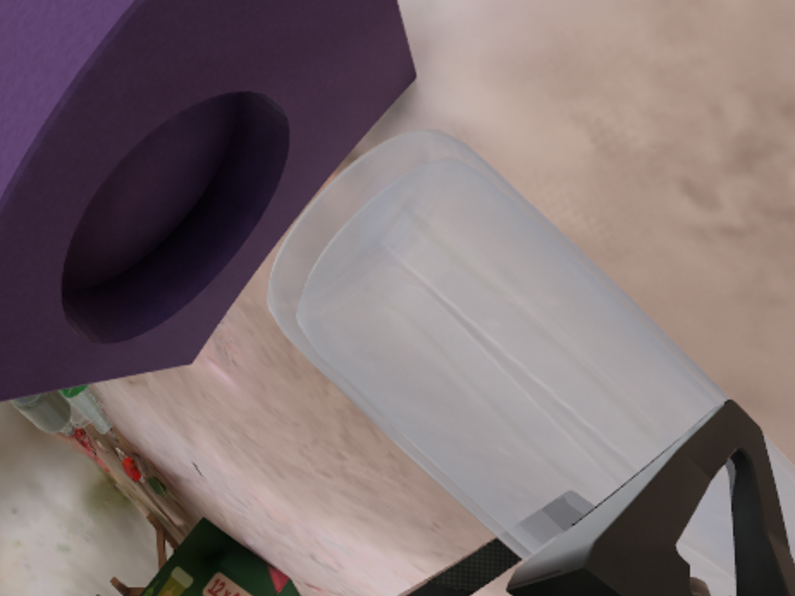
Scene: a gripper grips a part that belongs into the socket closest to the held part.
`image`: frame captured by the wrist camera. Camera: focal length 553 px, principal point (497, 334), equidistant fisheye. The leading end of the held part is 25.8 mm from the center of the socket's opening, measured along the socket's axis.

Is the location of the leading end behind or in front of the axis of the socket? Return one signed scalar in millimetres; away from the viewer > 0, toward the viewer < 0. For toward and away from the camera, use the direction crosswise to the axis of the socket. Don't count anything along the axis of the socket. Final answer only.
28
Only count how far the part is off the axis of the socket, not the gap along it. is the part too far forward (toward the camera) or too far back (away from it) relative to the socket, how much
too far back, 28 mm
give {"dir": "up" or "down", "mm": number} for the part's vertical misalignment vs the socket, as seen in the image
{"dir": "up", "mm": 30}
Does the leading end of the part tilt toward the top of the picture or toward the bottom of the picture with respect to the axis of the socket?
Up
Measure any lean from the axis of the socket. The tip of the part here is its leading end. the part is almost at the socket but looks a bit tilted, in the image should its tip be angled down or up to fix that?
its tip should be angled down.
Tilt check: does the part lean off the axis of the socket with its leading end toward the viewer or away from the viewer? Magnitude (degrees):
4 degrees away
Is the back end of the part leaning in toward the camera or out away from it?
toward
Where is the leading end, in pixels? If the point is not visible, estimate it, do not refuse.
(356, 220)
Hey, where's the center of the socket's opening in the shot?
(184, 225)
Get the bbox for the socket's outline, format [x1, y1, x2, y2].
[61, 92, 289, 343]
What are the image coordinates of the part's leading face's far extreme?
(375, 249)
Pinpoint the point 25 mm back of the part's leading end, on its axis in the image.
(419, 281)
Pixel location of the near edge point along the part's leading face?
(329, 178)
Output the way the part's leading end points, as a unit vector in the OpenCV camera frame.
[-0.72, -0.69, 0.02]
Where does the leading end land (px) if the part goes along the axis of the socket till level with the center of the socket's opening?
(292, 167)
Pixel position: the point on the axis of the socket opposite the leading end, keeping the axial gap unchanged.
(255, 291)
